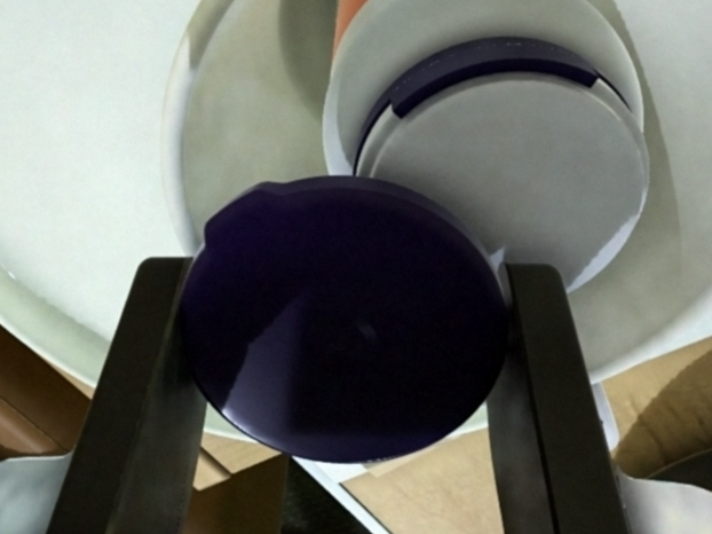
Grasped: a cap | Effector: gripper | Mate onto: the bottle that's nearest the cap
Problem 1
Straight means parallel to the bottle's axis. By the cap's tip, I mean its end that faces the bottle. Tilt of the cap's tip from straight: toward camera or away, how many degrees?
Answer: Away, 7°

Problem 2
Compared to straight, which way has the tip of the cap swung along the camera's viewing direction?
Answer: Away from the camera

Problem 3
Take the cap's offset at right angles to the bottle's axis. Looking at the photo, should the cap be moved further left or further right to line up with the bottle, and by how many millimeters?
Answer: Further right, 21.8 mm

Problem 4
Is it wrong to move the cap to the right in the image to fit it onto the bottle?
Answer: No

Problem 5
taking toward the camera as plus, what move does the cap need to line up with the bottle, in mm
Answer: +4.2 mm

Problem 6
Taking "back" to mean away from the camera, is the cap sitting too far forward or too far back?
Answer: too far back
